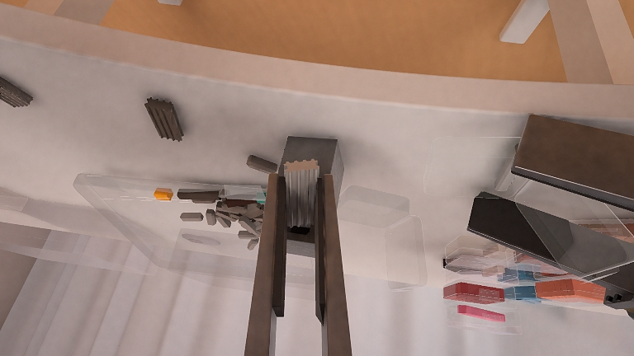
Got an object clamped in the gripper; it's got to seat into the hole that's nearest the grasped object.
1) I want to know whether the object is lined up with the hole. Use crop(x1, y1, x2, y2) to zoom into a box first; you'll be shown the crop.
crop(240, 150, 350, 260)
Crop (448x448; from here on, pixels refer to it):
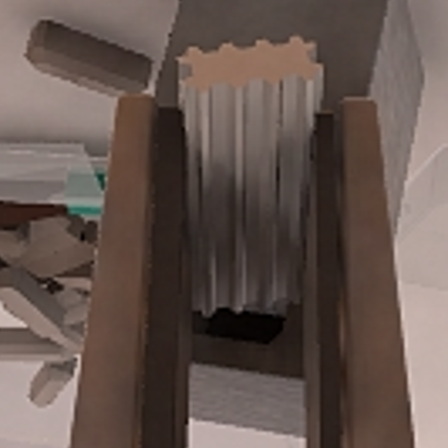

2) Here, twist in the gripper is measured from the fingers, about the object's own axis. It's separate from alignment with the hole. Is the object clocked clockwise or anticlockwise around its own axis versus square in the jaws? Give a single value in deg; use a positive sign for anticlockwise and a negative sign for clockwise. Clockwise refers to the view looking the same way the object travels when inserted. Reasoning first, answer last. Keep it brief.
Across its leading end, its midline runs from [188, 295] to [305, 279]
Square in the fingers, that would run from [188, 287] to [306, 287]
So it's rolled about 11° anticlockwise
Answer: 11

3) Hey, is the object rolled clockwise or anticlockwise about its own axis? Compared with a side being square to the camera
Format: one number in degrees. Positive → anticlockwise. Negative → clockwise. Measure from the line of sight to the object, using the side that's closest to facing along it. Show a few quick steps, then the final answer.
Across its leading end, its midline runs from [188, 295] to [305, 279]
Square to the camera, that would run from [188, 287] to [306, 287]
So it's rolled about 11° anticlockwise
Answer: 11

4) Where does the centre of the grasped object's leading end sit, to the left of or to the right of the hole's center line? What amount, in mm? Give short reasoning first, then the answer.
Leading end at [247, 287], hole at [223, 300]
Gap along the axis ≈ 12.4 mm
Pushed straight in, it lands at [269, 318]
Its miss has a component of 46.1 px to the right
Scale that way ≈ 7.57 px/mm
Offset = 46.1 / 7.57 = 6.1 mm
Answer: 6.1 mm right

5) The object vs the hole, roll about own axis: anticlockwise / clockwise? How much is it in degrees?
25 degrees anticlockwise

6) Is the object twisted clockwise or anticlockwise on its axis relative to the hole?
Anticlockwise

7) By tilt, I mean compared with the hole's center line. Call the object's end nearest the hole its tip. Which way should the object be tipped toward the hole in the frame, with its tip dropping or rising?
rising

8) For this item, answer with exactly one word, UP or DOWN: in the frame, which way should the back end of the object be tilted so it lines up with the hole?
DOWN

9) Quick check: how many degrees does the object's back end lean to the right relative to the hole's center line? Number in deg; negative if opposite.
12

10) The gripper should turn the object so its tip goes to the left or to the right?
So the tip goes to the right.

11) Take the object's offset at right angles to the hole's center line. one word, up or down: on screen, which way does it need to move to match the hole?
up

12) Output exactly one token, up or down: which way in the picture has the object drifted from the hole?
down
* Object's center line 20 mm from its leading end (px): [249, 172]
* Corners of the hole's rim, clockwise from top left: [171, 255], [295, 272], [279, 346], [152, 327]
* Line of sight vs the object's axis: 39 degrees
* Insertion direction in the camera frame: [0.18, 0.44, 0.88]
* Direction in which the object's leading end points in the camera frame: [-0.04, 0.72, 0.69]
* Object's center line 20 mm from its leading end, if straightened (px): [204, 227]
